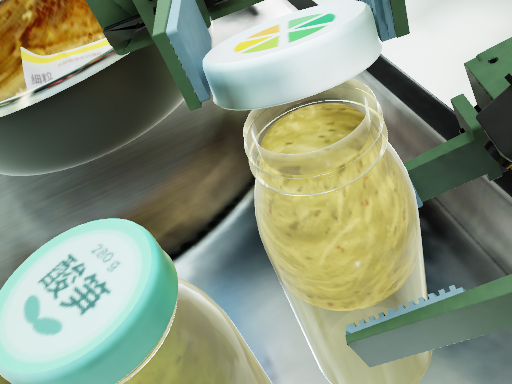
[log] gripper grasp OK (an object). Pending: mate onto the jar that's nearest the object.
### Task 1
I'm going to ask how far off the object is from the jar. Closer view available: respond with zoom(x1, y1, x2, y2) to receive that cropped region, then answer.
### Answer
zoom(180, 0, 440, 260)
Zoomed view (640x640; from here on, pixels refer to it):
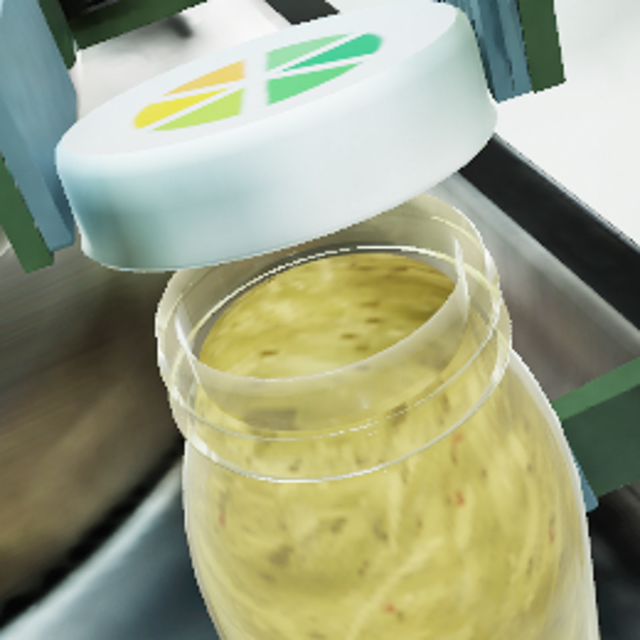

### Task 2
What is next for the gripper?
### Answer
Tilt the object's rear end 13.9° closer to the camera, pivoting on its bottom. Then slide it straight on.

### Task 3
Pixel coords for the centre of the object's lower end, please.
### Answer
(283, 178)

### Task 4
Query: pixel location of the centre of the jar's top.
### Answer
(311, 277)

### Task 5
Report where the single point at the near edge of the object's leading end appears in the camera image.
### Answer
(301, 244)

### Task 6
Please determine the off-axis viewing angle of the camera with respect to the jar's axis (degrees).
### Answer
55.9°

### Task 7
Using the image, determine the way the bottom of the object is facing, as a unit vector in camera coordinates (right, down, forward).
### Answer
[0.31, 0.83, 0.46]

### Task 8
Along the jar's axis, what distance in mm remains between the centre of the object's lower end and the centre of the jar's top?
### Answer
15.7 mm

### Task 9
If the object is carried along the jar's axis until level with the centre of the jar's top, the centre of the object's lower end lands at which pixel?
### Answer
(312, 280)
